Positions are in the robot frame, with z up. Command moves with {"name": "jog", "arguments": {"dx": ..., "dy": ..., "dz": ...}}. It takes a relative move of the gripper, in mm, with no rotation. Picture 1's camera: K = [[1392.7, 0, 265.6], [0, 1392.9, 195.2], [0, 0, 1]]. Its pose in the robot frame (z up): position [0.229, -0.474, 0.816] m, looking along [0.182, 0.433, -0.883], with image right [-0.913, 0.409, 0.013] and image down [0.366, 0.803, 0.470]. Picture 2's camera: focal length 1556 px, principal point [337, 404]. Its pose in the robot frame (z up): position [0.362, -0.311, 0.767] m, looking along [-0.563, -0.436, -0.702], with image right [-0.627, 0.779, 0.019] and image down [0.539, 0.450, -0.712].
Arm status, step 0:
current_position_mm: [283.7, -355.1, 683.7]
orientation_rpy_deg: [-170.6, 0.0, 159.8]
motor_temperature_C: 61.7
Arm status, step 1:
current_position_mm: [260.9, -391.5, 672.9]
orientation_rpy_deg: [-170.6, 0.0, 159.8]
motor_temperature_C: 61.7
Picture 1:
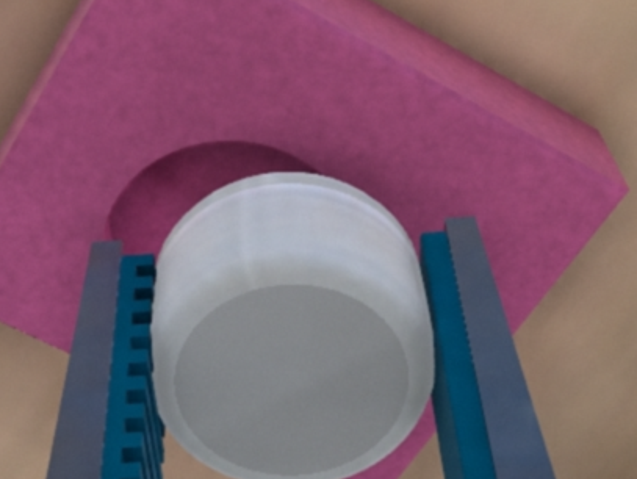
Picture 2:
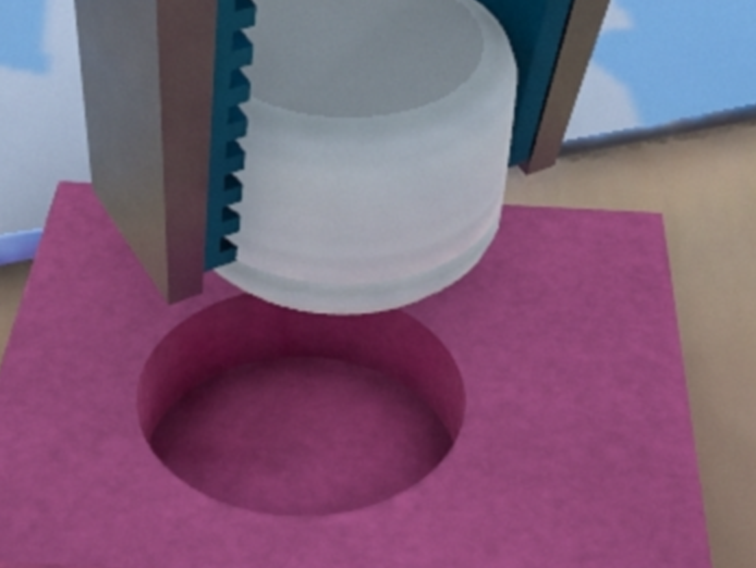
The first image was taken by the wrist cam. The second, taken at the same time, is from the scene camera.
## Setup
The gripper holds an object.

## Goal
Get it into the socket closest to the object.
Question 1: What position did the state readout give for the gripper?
[260.9, -391.5, 672.9]
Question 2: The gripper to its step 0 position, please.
{"name": "jog", "arguments": {"dx": 22.8, "dy": 36.4, "dz": 10.8}}
